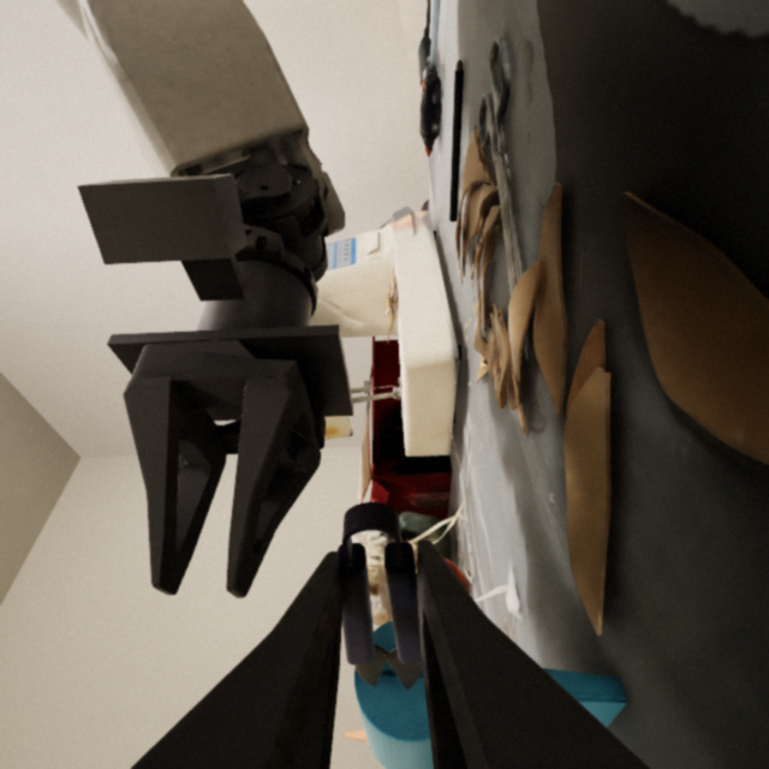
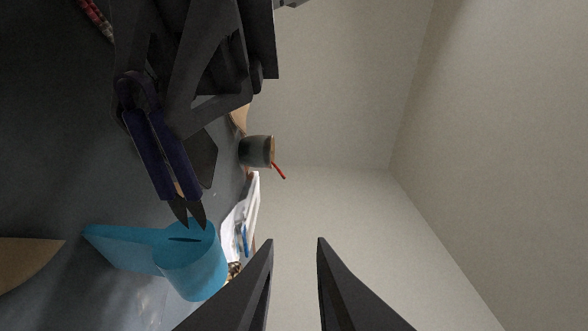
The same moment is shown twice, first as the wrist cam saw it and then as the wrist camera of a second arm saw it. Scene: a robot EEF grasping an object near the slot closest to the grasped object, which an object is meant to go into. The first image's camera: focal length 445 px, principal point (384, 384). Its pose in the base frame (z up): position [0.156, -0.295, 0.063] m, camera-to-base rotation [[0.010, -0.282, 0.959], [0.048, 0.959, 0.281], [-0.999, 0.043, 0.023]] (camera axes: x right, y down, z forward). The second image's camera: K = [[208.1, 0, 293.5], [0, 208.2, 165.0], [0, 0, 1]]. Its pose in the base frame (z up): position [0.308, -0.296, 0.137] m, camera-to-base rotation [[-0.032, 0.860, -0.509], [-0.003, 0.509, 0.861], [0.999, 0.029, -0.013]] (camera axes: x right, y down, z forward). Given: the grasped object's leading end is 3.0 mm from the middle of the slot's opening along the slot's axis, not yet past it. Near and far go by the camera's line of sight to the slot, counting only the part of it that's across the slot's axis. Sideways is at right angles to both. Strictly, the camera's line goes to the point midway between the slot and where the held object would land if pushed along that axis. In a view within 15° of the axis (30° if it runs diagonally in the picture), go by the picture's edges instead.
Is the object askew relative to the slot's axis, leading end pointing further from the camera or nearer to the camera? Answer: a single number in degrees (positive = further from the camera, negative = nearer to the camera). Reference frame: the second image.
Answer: 0
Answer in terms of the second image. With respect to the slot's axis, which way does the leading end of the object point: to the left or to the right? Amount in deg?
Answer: 0°
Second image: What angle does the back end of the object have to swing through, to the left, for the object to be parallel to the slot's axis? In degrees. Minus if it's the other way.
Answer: 0
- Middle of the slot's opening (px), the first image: (409, 673)
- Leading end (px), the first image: (391, 689)
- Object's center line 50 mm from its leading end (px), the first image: (383, 626)
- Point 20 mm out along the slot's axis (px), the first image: (408, 650)
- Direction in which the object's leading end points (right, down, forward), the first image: [0.05, 0.78, 0.62]
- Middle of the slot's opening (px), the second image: (184, 239)
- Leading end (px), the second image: (196, 230)
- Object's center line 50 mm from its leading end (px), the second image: (172, 174)
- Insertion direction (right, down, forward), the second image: [-0.01, 0.79, 0.61]
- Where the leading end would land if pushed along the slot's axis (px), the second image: (197, 232)
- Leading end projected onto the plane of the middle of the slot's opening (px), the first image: (391, 692)
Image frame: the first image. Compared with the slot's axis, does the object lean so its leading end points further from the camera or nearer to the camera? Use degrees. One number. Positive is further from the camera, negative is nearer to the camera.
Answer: 0
